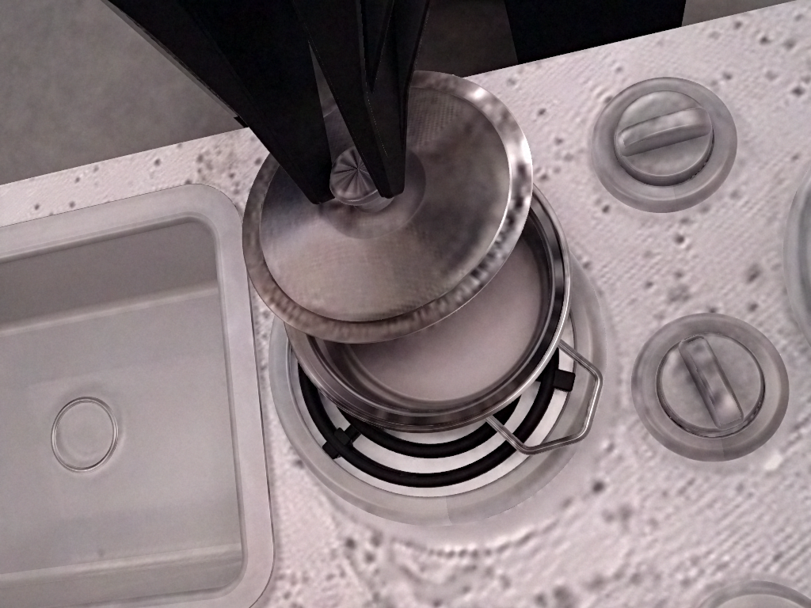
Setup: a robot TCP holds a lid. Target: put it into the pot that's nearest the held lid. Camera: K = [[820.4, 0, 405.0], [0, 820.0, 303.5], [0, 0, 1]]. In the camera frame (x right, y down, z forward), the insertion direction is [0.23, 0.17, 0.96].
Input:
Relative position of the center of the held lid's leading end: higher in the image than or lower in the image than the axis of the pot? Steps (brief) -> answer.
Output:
Leading end at (379, 199), pot at (420, 281)
Gap along the axis ≈ 34.9 mm
Pushed straight in, it lands at (406, 228)
Its miss has a component of 54.7 px toward the top of the picture
Scale that way ≈ 2.84 px/mm
Offset = 54.7 / 2.84 = 19.3 mm
=> higher
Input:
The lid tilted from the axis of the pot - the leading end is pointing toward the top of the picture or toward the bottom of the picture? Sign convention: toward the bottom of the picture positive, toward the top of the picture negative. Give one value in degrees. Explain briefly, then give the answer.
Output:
Leading end at (379, 199)
10 mm back along its center line: (367, 181)
If it were straight, that would be at (370, 189)
The difference has a component of 7.9 px toward the top of the picture
At about 3.26 px/mm, that's 7.9 / 3.26 = 2.4 mm
Its back end leans asin(2.4 / 10) = 14° that way, so its leading end points toward the bottom of the picture
=> 14
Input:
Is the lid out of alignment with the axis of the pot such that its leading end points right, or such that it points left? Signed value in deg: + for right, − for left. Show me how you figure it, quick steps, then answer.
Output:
Leading end at (379, 199)
10 mm back along its center line: (367, 181)
If it were straight, that would be at (370, 189)
The difference has a component of 3.7 px left
At about 3.28 px/mm, that's 3.7 / 3.28 = 1.1 mm
Its back end leans asin(1.1 / 10) = 6° that way, so its leading end points right
=> 6
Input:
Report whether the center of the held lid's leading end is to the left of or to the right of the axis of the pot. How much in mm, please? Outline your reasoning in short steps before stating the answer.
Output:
Leading end at (379, 199), pot at (420, 281)
Gap along the axis ≈ 34.9 mm
Pushed straight in, it lands at (406, 228)
Its miss has a component of 13.6 px left
Scale that way ≈ 2.84 px/mm
Offset = 13.6 / 2.84 = 4.8 mm
=> 4.8 mm left
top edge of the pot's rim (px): (419, 145)
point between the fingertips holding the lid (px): (359, 198)
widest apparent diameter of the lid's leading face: 311 px
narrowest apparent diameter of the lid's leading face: 246 px
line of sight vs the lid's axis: 38 degrees
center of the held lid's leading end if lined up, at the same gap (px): (394, 259)
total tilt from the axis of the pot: 16 degrees
